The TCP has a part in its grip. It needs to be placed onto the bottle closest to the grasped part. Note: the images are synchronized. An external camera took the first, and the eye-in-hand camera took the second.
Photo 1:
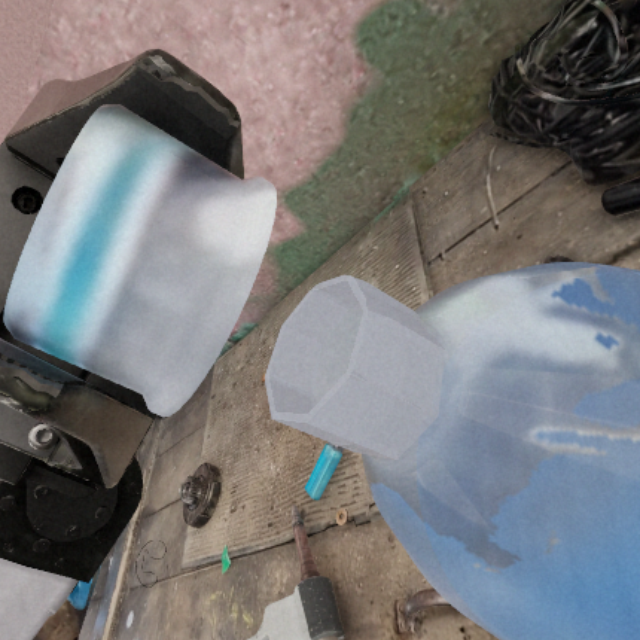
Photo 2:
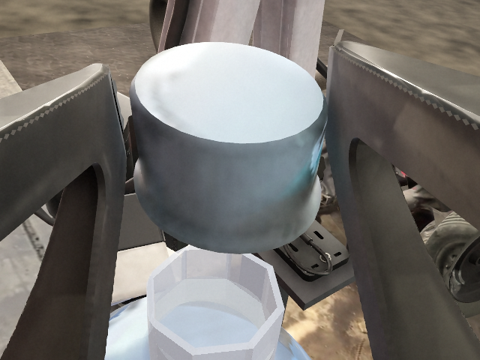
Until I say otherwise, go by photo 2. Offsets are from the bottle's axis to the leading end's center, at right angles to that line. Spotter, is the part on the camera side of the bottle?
No
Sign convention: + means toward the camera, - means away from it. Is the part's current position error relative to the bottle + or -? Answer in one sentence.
The error is -.
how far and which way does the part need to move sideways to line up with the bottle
0.7 mm left
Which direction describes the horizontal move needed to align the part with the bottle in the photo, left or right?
Left
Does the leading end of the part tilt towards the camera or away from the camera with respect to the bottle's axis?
away
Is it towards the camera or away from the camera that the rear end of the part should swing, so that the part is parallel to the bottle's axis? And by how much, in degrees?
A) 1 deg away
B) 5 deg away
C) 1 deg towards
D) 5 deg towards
B
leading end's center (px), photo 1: (210, 297)
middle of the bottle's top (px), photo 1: (309, 347)
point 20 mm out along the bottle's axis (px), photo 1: (207, 298)
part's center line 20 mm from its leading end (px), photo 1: (63, 230)
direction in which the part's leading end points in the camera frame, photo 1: [0.85, 0.39, 0.35]
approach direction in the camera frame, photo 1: [0.81, 0.40, 0.43]
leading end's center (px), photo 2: (227, 183)
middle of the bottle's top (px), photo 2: (215, 292)
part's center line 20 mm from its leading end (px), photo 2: (237, 90)
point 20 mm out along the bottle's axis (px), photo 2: (221, 218)
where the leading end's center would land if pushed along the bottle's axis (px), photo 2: (221, 263)
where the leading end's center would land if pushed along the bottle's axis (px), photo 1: (332, 356)
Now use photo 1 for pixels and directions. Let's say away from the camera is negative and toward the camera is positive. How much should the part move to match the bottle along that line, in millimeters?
-7.6 mm
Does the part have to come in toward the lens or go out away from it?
out
